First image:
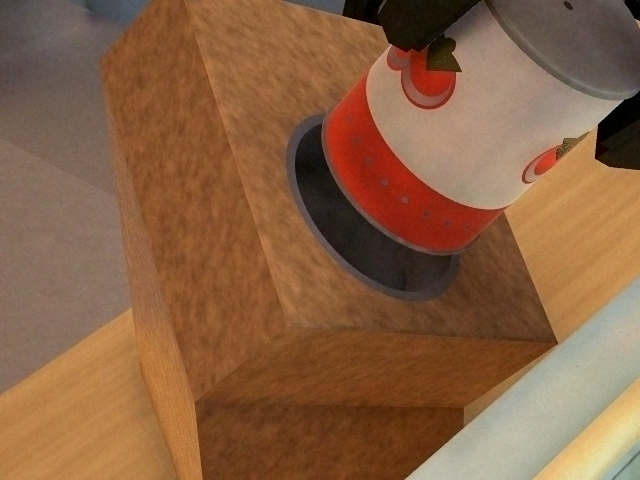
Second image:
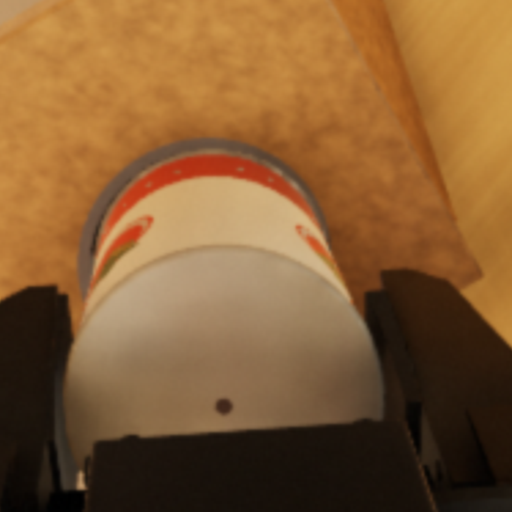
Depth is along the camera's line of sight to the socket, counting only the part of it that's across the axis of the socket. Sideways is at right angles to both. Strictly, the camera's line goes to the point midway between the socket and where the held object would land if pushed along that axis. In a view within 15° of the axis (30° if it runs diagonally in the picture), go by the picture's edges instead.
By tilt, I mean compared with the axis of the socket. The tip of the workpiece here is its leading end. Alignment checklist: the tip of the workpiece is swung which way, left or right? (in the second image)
right

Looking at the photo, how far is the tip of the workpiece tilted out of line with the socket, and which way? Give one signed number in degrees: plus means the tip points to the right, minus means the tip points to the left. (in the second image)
4°

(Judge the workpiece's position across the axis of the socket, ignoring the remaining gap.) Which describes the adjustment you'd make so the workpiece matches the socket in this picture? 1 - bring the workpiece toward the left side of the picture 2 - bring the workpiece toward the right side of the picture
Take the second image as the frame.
1

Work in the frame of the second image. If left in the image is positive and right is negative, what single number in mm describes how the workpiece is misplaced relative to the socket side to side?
-1.1 mm

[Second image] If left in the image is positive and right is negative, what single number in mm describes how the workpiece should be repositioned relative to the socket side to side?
+1.1 mm

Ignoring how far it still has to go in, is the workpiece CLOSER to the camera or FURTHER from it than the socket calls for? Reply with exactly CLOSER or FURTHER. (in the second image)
CLOSER

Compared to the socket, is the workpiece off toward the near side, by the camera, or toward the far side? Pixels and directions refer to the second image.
Toward the near side, 3.0 mm.
